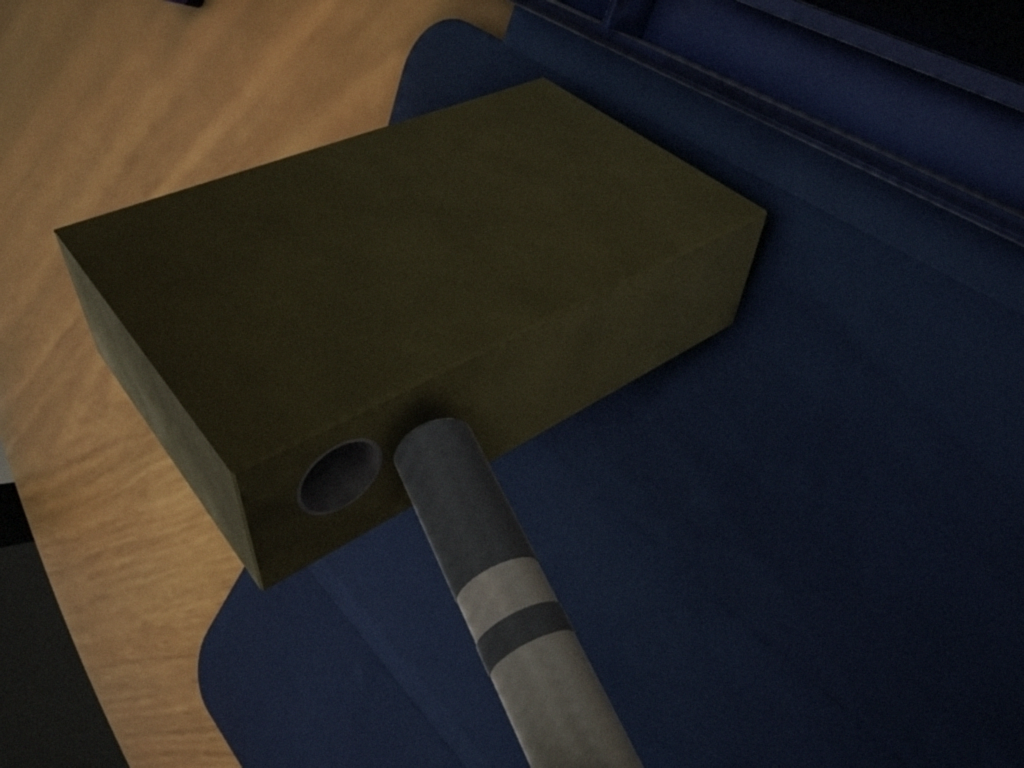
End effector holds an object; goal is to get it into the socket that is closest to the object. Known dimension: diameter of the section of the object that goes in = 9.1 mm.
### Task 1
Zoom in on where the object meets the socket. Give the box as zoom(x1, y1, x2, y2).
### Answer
zoom(180, 210, 690, 720)
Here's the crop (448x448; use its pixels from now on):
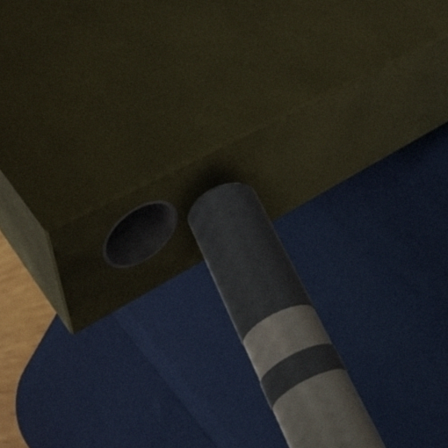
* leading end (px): (220, 203)
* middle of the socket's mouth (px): (141, 234)
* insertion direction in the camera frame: [-0.63, -0.57, 0.53]
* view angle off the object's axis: 59°
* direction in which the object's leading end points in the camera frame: [-0.42, -0.74, 0.53]
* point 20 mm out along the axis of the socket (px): (236, 348)
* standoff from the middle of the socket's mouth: 3.5 mm
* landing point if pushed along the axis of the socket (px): (204, 186)
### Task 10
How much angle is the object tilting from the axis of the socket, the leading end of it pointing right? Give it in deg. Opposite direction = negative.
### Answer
15
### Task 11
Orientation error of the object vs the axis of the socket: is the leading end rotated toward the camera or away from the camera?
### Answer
toward
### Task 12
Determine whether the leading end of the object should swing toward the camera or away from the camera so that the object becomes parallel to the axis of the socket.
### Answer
away
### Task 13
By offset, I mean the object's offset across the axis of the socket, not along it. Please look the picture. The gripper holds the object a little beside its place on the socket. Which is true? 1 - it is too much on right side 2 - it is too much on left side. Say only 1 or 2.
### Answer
1
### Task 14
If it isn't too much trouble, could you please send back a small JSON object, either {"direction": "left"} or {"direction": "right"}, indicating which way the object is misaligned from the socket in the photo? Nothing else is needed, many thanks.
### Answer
{"direction": "right"}
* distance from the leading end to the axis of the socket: 9.9 mm
